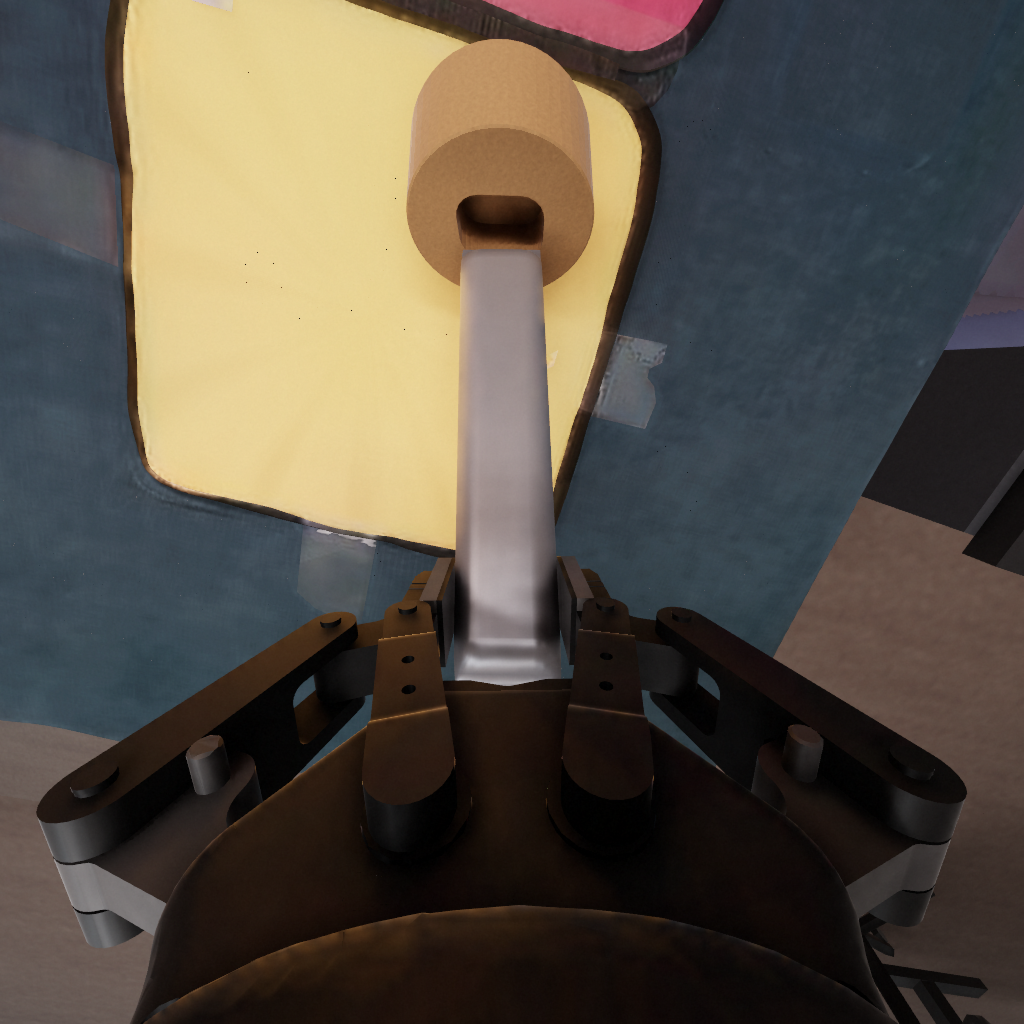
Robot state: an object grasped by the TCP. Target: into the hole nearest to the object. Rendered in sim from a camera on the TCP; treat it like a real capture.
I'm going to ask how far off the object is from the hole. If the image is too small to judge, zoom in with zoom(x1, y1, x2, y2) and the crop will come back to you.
zoom(240, 120, 630, 510)
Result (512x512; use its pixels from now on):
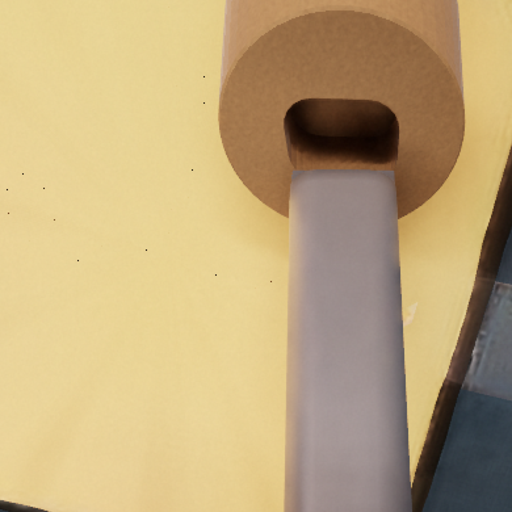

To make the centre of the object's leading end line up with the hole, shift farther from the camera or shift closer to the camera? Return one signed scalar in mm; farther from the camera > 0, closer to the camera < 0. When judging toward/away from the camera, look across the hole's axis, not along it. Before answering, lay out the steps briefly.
Leading end at (343, 170), hole at (342, 143)
Gap along the axis ≈ 0.4 mm
Pushed straight in, it lands at (343, 169)
Its miss has a component of 25.4 px farther from the camera
Scale that way ≈ 2.5 px/mm
Offset = 25.4 / 2.5 = 10.2 mm
So: -10.2

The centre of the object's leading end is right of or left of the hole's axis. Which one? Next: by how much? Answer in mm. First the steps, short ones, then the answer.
Leading end at (343, 170), hole at (342, 143)
Gap along the axis ≈ 0.4 mm
Pushed straight in, it lands at (343, 169)
Its miss has a component of 1.0 px right
Scale that way ≈ 2.89 px/mm
Offset = 1.0 / 2.89 = 0.3 mm
So: Right, 0.3 mm

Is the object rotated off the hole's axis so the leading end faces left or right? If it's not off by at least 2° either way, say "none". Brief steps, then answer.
Leading end at (343, 170)
50 mm back along its center line: (345, 290)
If it were straight, that would be at (343, 294)
The difference has a component of 2.2 px right
At about 3.0 px/mm, that's 2.2 / 3.0 = 0.7 mm
Its back end leans asin(0.7 / 50) = 1° that way, so its leading end points left
So: none

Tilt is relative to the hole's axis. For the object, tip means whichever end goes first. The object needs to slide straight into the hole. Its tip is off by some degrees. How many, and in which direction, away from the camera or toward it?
3 degrees, away from the camera.

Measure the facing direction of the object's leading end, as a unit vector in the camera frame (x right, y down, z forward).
[-0.02, -0.96, 0.26]
